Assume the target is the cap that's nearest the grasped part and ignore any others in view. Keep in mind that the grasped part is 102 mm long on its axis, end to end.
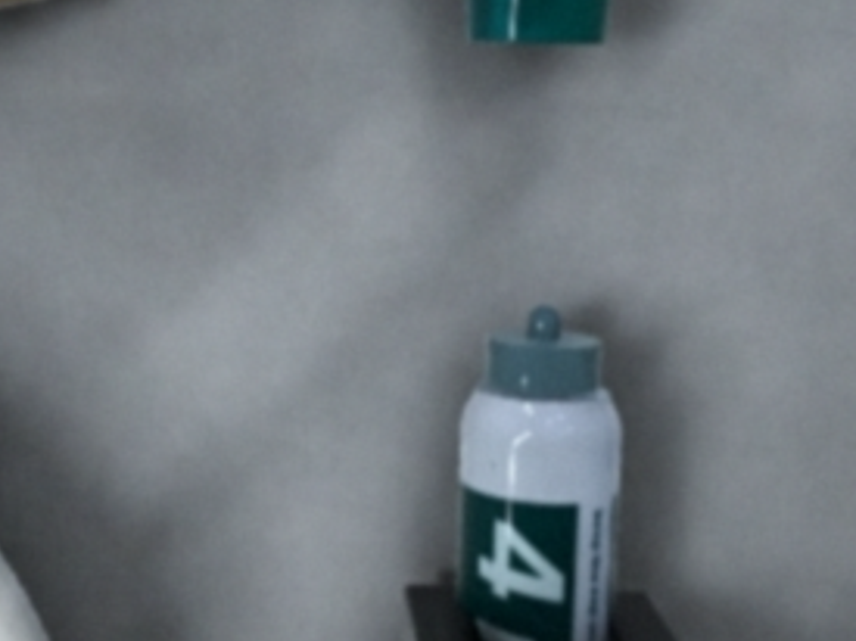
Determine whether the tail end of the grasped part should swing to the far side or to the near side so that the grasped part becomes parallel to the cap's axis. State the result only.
Far side

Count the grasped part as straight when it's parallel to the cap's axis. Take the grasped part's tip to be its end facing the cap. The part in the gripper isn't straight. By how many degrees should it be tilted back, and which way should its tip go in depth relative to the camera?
2.7°, tip toward the camera

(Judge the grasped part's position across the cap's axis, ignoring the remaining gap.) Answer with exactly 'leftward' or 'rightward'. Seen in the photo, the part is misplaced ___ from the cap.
rightward

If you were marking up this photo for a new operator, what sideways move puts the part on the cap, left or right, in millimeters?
Left, 2 mm

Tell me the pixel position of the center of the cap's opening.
(535, 42)

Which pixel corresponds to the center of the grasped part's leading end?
(545, 305)

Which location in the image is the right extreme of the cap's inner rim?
(599, 44)

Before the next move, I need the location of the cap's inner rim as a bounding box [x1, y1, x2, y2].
[475, 41, 598, 44]

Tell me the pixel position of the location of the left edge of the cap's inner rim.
(473, 41)

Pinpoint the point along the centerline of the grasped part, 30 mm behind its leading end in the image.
(534, 569)

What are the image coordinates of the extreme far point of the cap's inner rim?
(536, 42)

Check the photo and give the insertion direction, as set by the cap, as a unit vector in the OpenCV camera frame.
[0.03, -0.99, -0.13]

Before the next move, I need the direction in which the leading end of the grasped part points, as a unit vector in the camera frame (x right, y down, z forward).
[0.02, -1.00, -0.08]

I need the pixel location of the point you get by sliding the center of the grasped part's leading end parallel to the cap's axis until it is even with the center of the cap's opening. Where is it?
(558, 43)
